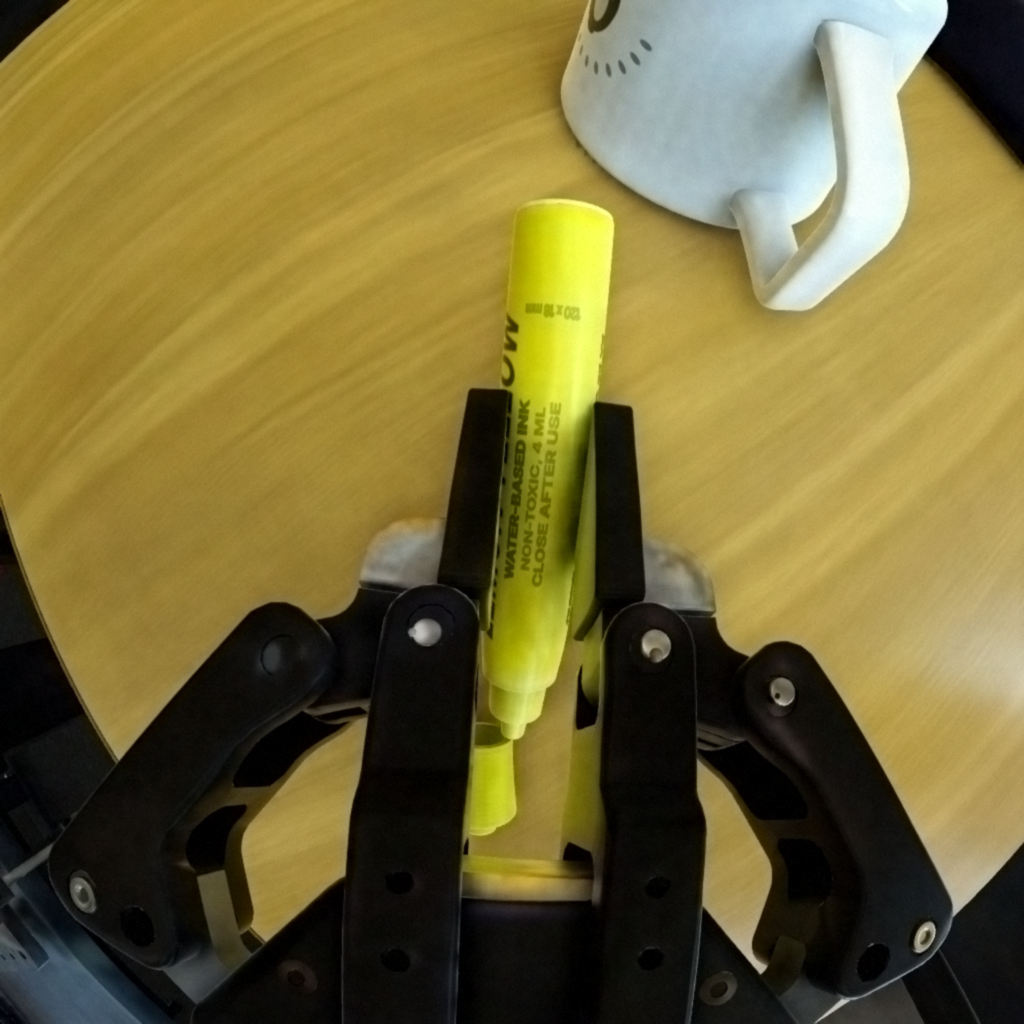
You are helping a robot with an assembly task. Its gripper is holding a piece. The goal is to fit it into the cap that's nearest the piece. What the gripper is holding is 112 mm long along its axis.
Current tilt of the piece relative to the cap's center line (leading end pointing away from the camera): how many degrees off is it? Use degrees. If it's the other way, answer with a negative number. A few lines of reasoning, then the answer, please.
If it were straight, the piece would be seen about 65° from end-on
It's seen about 50° from end-on
Its rear end leans 65 - 50 = 15° closer to the camera, so its leading end points farther from the camera
Answer: 15
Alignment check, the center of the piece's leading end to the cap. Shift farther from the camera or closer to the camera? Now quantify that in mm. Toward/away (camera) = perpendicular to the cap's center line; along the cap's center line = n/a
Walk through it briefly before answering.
Leading end at (511, 738), cap at (480, 734)
Gap along the axis ≈ 0.6 mm
Pushed straight in, it lands at (511, 740)
Its miss has a component of 5.9 px closer to the camera
Scale that way ≈ 1.71 px/mm
Offset = 5.9 / 1.71 = 3.5 mm
Answer: farther, 3.5 mm
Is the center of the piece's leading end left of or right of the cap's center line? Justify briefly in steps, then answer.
Leading end at (511, 738), cap at (480, 734)
Gap along the axis ≈ 0.6 mm
Pushed straight in, it lands at (511, 740)
Its miss has a component of 31.7 px right
Scale that way ≈ 4.23 px/mm
Offset = 31.7 / 4.23 = 7.5 mm
Answer: right
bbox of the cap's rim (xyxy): [453, 724, 506, 745]
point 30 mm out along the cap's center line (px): (481, 614)
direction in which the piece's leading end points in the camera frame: [-0.09, 0.96, 0.26]
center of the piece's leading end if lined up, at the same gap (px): (480, 732)
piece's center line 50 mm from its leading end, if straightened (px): (517, 525)
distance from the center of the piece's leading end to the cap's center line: 8.2 mm
